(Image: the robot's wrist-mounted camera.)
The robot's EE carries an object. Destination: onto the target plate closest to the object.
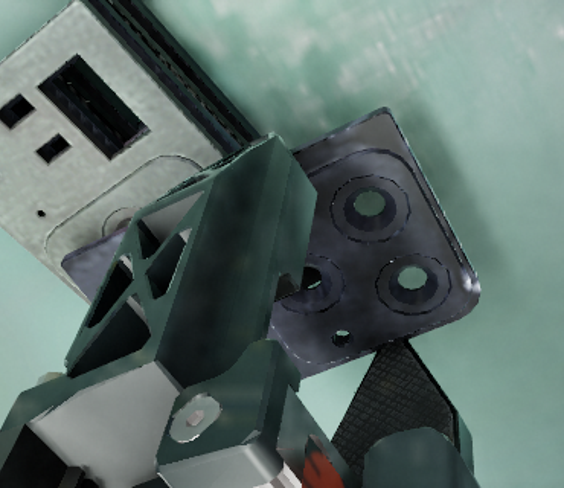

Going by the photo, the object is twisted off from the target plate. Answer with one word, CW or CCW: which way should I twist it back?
CCW
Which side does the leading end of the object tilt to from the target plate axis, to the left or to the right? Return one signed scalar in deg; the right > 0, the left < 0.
-1
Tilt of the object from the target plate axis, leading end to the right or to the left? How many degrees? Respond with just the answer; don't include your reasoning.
left, 1°
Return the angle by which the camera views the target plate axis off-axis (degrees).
39°
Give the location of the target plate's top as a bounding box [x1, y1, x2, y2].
[44, 159, 293, 360]
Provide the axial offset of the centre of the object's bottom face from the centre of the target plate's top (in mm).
4.3 mm
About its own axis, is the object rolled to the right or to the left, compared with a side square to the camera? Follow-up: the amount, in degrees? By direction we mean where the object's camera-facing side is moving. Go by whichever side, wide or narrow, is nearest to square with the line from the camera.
left, 35°
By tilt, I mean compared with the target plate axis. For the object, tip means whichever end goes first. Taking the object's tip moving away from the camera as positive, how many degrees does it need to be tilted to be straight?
-2°
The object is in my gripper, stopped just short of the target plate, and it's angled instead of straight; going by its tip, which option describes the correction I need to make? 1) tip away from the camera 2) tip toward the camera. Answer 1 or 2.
2
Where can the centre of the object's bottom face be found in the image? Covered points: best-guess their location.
[278, 279]
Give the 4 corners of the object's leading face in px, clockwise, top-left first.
[60, 257], [388, 104], [491, 301], [192, 415]
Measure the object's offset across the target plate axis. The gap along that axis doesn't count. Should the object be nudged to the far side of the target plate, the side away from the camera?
Yes
